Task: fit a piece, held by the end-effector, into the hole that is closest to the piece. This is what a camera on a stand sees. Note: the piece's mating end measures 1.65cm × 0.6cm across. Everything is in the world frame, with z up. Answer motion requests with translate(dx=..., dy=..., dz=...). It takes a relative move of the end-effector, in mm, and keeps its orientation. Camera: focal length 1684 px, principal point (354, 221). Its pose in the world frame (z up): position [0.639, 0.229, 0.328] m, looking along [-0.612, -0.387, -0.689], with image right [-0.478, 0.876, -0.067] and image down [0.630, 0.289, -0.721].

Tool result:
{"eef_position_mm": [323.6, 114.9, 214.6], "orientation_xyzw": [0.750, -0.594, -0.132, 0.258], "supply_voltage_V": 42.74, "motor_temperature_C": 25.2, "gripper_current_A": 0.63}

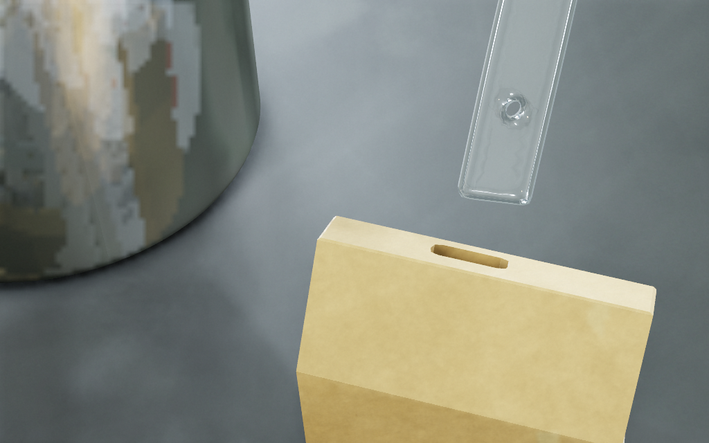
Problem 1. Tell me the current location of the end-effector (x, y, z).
[323.6, 114.9, 214.6]

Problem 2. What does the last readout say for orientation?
[0.750, -0.594, -0.132, 0.258]

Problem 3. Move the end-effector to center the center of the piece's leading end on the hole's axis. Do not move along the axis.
translate(dx=1.2, dy=-2.1, dz=0.6)
